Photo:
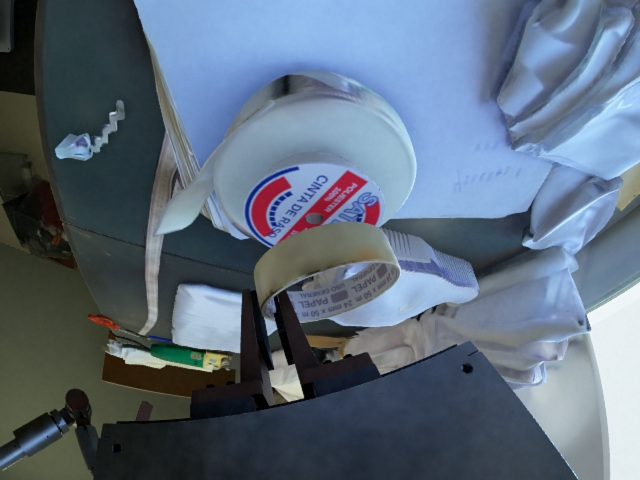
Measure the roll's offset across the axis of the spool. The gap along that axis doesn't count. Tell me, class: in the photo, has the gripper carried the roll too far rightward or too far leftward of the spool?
It has carried it too far rightward.
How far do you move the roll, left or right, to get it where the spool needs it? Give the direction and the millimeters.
2 mm left
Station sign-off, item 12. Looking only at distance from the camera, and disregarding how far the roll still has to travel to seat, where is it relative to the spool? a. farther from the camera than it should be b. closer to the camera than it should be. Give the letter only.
a
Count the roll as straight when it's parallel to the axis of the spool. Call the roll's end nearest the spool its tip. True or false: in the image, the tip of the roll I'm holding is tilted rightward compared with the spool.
False
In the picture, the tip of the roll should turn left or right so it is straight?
right
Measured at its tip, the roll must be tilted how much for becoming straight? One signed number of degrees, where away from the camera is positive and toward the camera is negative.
+3°
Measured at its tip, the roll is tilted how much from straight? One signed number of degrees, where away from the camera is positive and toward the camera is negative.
-3°
